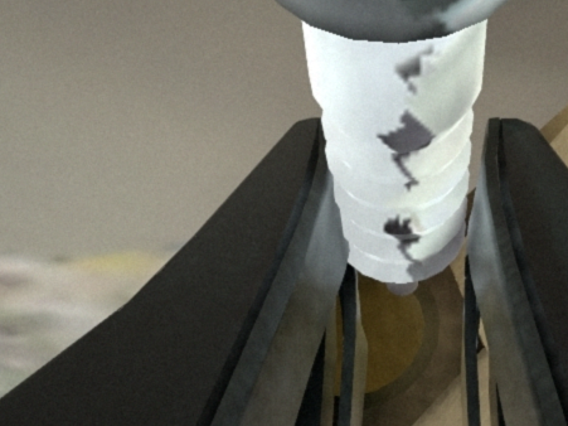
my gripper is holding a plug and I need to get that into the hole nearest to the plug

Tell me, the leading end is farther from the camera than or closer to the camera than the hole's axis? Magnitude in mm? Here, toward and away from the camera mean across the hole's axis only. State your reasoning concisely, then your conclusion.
Leading end at x=402, y=281, hole at x=350, y=328
Gap along the axis ≈ 5.3 mm
Pushed straight in, it lands at x=407, y=310
Its miss has a component of 4.0 px farther from the camera
Scale that way ≈ 9.04 px/mm
Offset = 4.0 / 9.04 = 0.4 mm
So: 0.4 mm farther
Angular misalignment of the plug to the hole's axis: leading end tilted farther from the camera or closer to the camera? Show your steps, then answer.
Leading end at x=402, y=281
30 mm back along its center line: x=395, y=54
If it were straight, that would be at x=357, y=50
The difference has a component of 11.2 px closer to the camera
At about 10.62 px/mm, that's 11.2 / 10.62 = 1.1 mm
Its tail end leans asin(1.1 / 30) = 2° that way, so its leading end points farther from the camera
So: farther
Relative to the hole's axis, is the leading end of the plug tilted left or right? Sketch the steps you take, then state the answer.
Leading end at x=402, y=281
30 mm back along its center line: x=395, y=54
If it were straight, that would be at x=357, y=50
The difference has a component of 35.9 px right
At about 14.77 px/mm, that's 35.9 / 14.77 = 2.4 mm
Its tail end leans asin(2.4 / 30) = 5° that way, so its leading end points left
So: left
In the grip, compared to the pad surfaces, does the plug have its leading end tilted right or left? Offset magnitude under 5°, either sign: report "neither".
neither
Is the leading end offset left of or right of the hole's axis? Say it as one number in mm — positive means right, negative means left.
5.7
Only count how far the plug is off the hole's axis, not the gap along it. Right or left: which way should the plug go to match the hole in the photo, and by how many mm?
Left, 5.7 mm
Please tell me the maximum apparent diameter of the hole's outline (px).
147
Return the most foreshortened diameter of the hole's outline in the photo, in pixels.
126
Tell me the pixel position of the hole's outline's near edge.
x=365, y=394
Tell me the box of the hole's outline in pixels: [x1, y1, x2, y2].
[278, 266, 423, 396]
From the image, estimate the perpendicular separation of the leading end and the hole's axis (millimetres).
5.7
